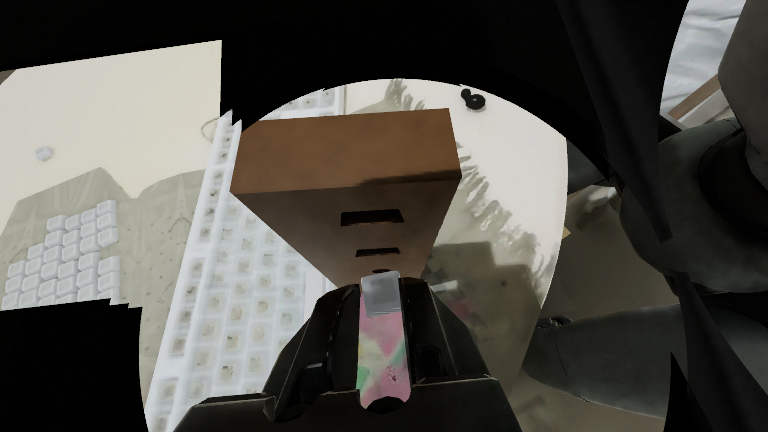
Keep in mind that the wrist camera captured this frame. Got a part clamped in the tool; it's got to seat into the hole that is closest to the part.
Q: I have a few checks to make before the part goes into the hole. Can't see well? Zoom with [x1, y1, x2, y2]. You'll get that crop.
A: [340, 230, 440, 330]
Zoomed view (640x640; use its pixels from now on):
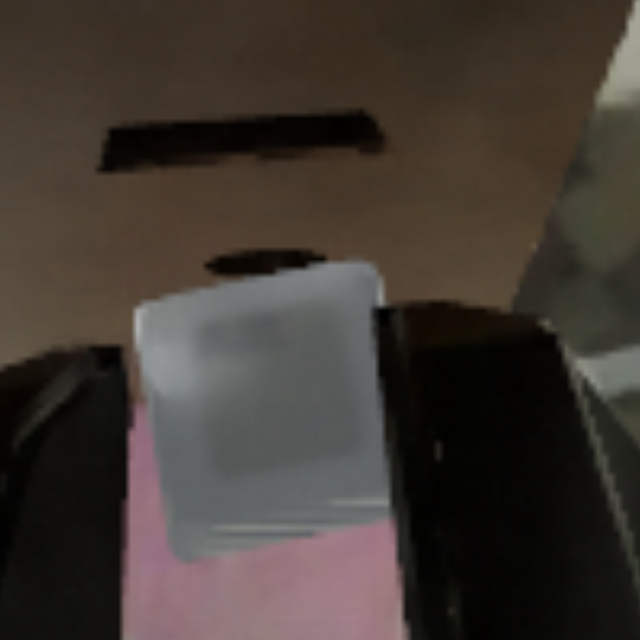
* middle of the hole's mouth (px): x=242, y=142
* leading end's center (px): x=251, y=270
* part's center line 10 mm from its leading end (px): x=281, y=427
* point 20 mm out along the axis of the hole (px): x=257, y=459
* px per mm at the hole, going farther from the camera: 4.4
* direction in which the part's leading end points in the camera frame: [-0.19, -0.87, 0.45]
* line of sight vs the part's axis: 74°
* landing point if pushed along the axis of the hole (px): x=245, y=144
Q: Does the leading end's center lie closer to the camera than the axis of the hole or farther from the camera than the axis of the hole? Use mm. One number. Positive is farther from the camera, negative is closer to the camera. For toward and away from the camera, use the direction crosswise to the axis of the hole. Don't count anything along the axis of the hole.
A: +0.6
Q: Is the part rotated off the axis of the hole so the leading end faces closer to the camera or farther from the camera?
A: farther
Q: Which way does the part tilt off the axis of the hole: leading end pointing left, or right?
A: left
